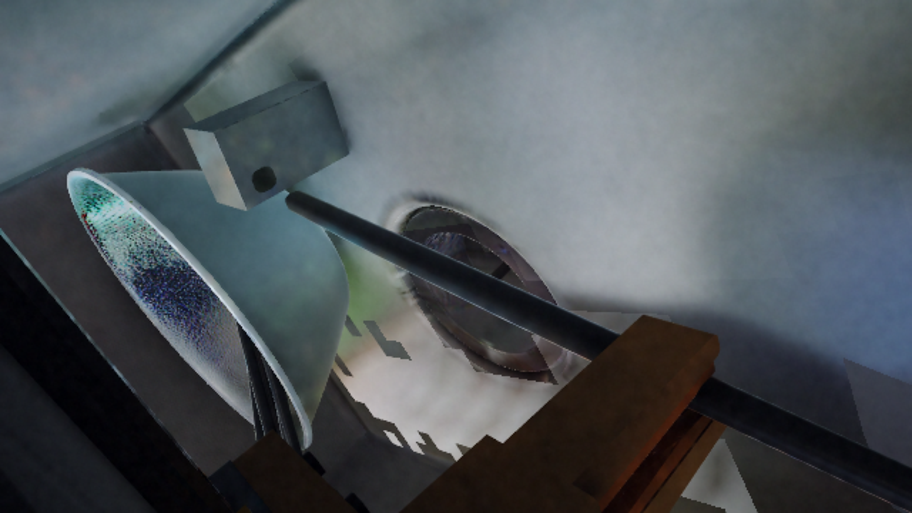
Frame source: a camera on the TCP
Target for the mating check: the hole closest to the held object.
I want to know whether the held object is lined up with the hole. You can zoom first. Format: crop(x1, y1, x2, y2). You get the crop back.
crop(190, 110, 350, 270)
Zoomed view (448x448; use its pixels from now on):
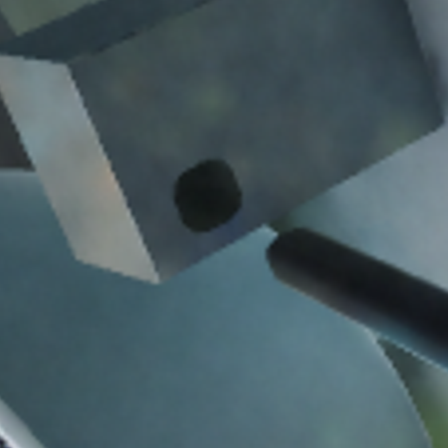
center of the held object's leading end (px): (292, 254)
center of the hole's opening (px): (207, 195)
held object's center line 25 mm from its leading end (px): (359, 285)
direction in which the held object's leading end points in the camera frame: [-0.56, -0.24, 0.79]
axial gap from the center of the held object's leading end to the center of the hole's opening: 27.9 mm
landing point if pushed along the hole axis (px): (192, 228)
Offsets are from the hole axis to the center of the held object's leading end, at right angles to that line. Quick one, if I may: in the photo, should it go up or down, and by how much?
Up, 5.5 mm
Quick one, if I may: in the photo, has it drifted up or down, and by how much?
Down, 5.5 mm
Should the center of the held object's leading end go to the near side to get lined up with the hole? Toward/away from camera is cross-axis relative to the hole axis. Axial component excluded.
no
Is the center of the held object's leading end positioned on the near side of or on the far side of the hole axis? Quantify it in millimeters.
1.4 mm to the near side
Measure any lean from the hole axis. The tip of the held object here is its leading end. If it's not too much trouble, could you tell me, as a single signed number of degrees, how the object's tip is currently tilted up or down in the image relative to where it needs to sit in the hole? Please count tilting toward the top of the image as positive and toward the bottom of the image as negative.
+4°
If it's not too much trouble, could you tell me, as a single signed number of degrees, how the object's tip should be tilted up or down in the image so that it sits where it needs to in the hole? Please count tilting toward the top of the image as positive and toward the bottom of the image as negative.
-4°
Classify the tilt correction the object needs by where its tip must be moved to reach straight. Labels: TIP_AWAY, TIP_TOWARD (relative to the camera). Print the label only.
TIP_TOWARD
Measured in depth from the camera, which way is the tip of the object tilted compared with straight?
Away from the camera
